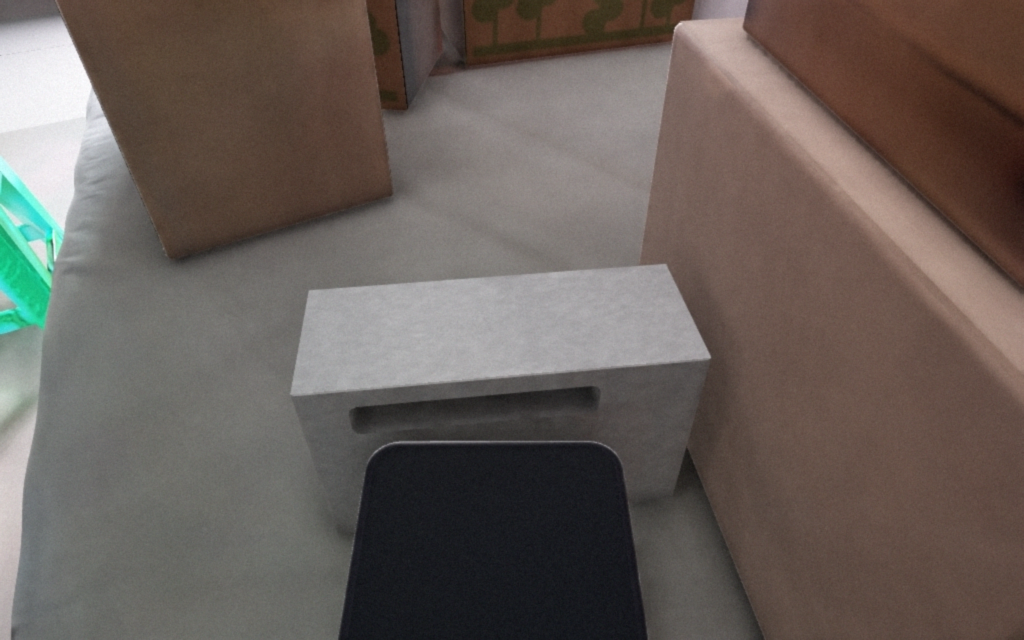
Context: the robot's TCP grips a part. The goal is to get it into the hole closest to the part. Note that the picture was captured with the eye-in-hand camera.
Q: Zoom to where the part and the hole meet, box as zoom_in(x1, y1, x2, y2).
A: zoom_in(280, 200, 720, 640)
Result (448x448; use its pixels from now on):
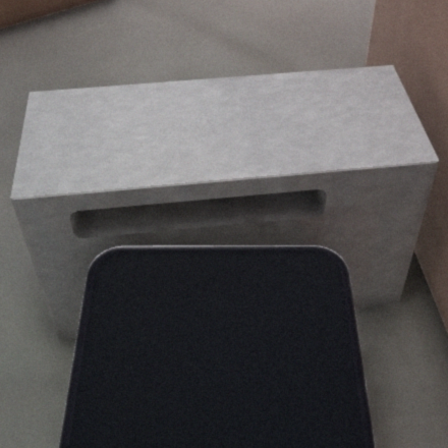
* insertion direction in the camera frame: [-0.12, -0.66, 0.74]
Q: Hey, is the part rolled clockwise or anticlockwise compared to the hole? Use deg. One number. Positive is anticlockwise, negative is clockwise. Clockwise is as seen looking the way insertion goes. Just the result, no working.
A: -1
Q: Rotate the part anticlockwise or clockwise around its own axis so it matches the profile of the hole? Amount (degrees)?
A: anticlockwise, 1 degree
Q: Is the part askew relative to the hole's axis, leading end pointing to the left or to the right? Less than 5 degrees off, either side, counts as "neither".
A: right
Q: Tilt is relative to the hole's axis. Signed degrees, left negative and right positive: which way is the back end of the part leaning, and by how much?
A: -6°
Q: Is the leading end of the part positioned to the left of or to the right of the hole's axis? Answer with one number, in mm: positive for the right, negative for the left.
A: 4.3
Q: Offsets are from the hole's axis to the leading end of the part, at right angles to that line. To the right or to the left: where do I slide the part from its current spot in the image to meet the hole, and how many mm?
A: To the left, 4.3 mm
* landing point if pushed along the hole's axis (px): [215, 220]
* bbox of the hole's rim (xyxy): [67, 188, 327, 239]
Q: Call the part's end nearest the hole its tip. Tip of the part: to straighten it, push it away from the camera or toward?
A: Away
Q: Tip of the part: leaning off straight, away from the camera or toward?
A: Toward
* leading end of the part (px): [219, 251]
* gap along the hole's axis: 12.3 mm
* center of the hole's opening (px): [200, 213]
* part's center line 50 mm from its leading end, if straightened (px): [238, 412]
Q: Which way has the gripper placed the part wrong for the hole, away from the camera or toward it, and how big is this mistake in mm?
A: Away from the camera, 4.2 mm.
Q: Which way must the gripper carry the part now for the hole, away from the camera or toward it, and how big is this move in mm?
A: Toward the camera, 4.2 mm.
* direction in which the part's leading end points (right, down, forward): [-0.01, -0.72, 0.69]
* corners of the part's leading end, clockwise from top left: [105, 243], [331, 242], [327, 260], [109, 260]
